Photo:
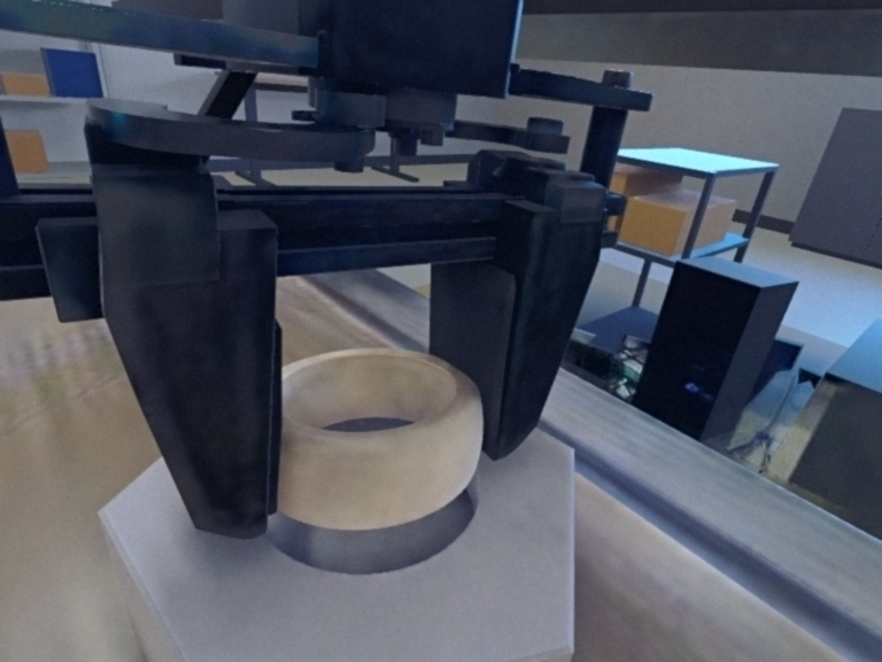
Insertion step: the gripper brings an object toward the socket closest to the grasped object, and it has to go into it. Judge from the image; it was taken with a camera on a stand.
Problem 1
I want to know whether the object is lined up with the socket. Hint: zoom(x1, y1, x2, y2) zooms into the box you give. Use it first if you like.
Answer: zoom(110, 212, 560, 662)
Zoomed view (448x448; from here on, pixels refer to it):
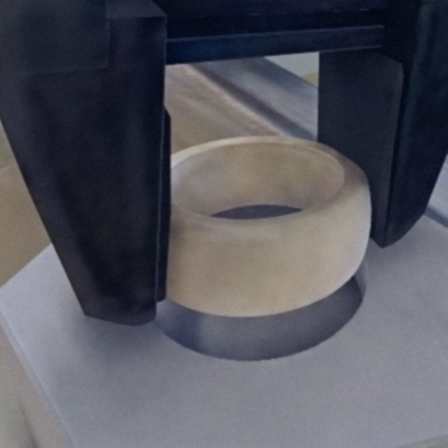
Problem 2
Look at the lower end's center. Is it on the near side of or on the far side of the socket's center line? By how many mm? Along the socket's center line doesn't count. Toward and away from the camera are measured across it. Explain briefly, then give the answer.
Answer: Lower end at (257, 246), socket at (256, 261)
Gap along the axis ≈ 3.9 mm
Pushed straight in, it lands at (257, 261)
Its miss has a component of 0.1 px to the near side
Scale that way ≈ 3.63 px/mm
Offset = 0.1 / 3.63 = 0.0 mm
=> 0.0 mm
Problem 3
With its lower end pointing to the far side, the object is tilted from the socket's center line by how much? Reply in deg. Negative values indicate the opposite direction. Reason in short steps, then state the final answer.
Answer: If it were straight, the object would be seen about 49° from end-on
It's seen about 57° from end-on
Its tail end leans 57 - 49 = 8° to the far side, so its lower end points to the near side
=> -8
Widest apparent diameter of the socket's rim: 231 px
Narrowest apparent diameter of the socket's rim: 165 px
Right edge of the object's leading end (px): (363, 240)
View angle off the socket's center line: 47 degrees
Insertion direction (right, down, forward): [-0.09, 0.89, 0.45]
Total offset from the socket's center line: 0.1 mm
